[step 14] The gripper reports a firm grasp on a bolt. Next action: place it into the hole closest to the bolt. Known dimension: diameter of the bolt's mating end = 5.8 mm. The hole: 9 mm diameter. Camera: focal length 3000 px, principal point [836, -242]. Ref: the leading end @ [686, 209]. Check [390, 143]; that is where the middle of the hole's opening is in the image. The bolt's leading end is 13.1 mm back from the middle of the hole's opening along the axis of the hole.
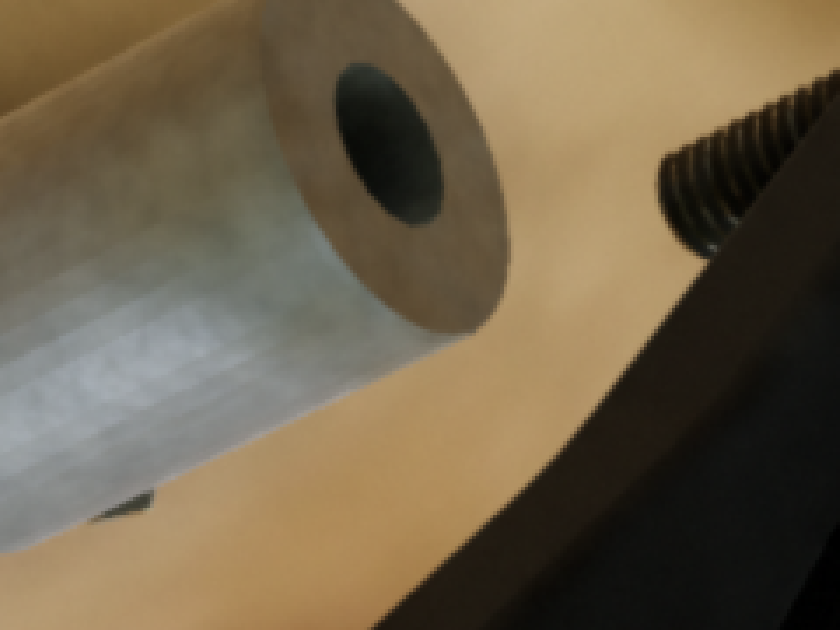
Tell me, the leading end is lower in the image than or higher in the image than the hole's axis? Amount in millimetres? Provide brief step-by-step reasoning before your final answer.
Leading end at [686, 209], hole at [390, 143]
Gap along the axis ≈ 13.1 mm
Pushed straight in, it lands at [472, 312]
Its miss has a component of 188.1 px down in the image
Scale that way ≈ 19.72 px/mm
Offset = 188.1 / 19.72 = 9.5 mm
Answer: 9.5 mm lower
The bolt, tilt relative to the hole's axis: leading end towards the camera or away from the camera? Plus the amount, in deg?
4 deg away
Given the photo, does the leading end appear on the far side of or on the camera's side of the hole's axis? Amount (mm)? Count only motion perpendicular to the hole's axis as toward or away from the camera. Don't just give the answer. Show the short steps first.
Leading end at [686, 209], hole at [390, 143]
Gap along the axis ≈ 13.1 mm
Pushed straight in, it lands at [472, 312]
Its miss has a component of 1.8 px away from the camera
Scale that way ≈ 9.33 px/mm
Offset = 1.8 / 9.33 = 0.2 mm
Answer: 0.2 mm to the far side
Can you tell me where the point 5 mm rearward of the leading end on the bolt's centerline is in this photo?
[768, 169]
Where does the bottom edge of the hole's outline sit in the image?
[429, 225]
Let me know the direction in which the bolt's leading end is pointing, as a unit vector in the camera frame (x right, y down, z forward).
[-0.82, 0.45, 0.35]
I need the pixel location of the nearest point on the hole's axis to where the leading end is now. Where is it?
[601, 36]
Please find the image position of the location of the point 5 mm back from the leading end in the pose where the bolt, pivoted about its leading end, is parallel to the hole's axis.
[771, 168]
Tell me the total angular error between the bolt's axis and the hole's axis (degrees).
4
